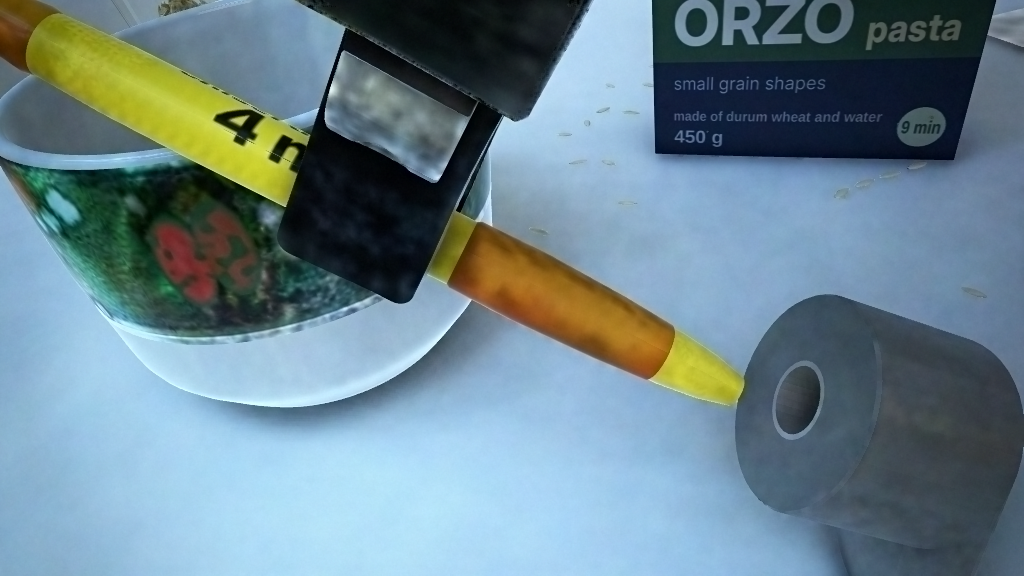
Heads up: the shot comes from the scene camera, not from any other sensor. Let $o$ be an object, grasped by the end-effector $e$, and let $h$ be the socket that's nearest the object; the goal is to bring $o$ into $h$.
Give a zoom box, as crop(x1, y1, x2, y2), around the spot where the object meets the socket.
crop(560, 220, 880, 540)
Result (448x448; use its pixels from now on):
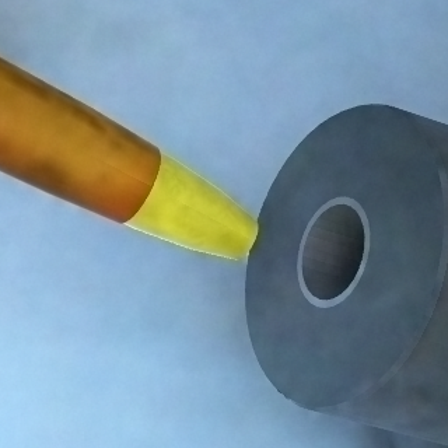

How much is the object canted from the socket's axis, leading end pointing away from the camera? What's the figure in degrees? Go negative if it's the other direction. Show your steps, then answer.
If it were straight, the object would be seen about 60° from end-on
It's seen about 67° from end-on
Its rear end leans 67 - 60 = 7° away from the camera, so its leading end points towards the camera
Answer: -7

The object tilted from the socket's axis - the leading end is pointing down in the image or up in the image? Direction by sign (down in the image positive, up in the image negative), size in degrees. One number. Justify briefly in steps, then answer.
Leading end at [248, 241]
20 mm back along its center line: [99, 166]
If it were straight, that would be at [94, 196]
The difference has a component of 29.9 px up in the image
At about 8.74 px/mm, that's 29.9 / 8.74 = 3.4 mm
Its rear end leans asin(3.4 / 20) = 10° that way, so its leading end points down in the image
Answer: 10

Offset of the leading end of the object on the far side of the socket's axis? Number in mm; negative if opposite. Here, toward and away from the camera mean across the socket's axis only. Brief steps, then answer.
Leading end at [248, 241], socket at [331, 251]
Gap along the axis ≈ 10.4 mm
Pushed straight in, it lands at [324, 263]
Its miss has a component of 3.5 px away from the camera
Scale that way ≈ 5.07 px/mm
Offset = 3.5 / 5.07 = 0.7 mm
Answer: 0.7
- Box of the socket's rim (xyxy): [302, 204, 364, 299]
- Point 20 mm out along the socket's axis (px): [182, 207]
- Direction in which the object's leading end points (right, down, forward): [0.89, 0.45, 0.08]
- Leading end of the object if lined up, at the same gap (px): [255, 228]
